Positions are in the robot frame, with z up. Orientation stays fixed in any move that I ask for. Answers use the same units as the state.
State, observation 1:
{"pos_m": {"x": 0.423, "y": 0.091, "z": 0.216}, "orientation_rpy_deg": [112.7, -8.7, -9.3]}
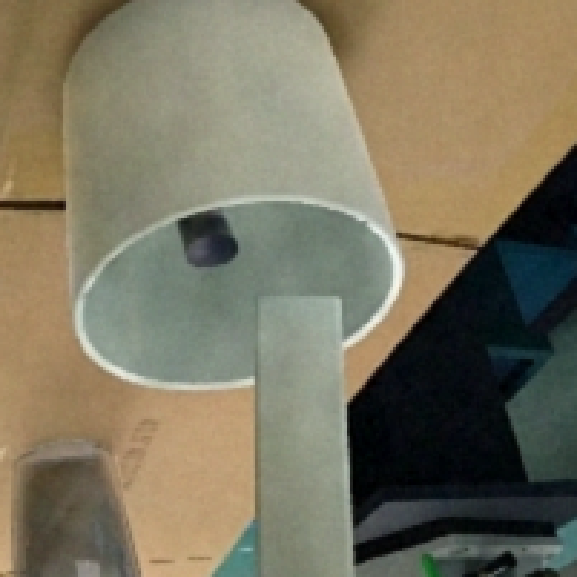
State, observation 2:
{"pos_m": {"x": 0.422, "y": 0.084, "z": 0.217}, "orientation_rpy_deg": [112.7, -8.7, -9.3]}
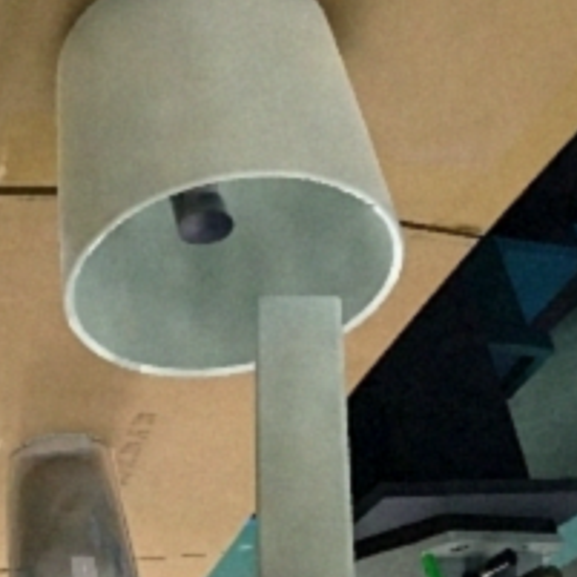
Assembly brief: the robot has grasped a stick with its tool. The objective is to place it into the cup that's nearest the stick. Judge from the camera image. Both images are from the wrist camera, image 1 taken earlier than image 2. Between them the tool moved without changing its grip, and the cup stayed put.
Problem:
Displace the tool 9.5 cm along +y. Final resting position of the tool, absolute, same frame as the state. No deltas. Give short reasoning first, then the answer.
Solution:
Now at {"x": 0.422, "y": 0.084, "z": 0.217}
Move by {"x": 0.000, "y": 0.095, "z": 0.000}
x: 0.422 + 0.000 = 0.422
y: 0.084 + 0.095 = 0.179
z: 0.217 + 0.000 = 0.217
Final answer: {"x": 0.422, "y": 0.179, "z": 0.217}

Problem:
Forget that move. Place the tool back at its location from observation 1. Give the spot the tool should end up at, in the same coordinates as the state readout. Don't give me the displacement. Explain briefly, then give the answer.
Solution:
Now at {"x": 0.422, "y": 0.084, "z": 0.217}
Move by {"x": 0.001, "y": 0.007, "z": -0.001}
x: 0.422 + 0.001 = 0.423
y: 0.084 + 0.007 = 0.091
z: 0.217 - 0.001 = 0.216
Final answer: {"x": 0.423, "y": 0.091, "z": 0.216}
